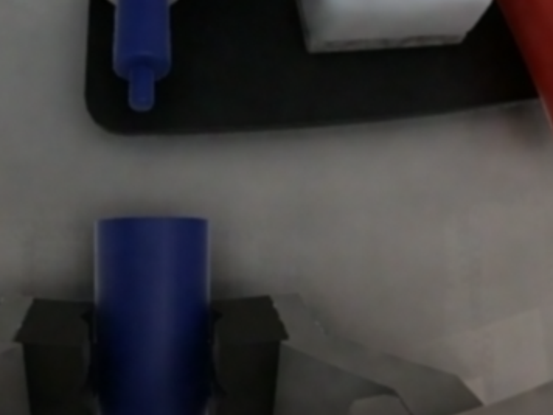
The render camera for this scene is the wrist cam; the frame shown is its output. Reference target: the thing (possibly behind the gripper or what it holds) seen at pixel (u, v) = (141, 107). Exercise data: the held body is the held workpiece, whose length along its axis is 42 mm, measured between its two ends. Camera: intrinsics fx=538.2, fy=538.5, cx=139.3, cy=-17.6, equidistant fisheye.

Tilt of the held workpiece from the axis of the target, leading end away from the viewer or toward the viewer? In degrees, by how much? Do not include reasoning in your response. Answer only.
Toward, 8°
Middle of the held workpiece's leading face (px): [152, 222]
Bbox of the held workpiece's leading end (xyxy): [95, 216, 209, 227]
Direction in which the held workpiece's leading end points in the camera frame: [0.00, -0.86, 0.52]
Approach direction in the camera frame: [0.00, -0.78, 0.63]
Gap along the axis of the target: 21.8 mm
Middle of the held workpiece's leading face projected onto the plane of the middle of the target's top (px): [150, 107]
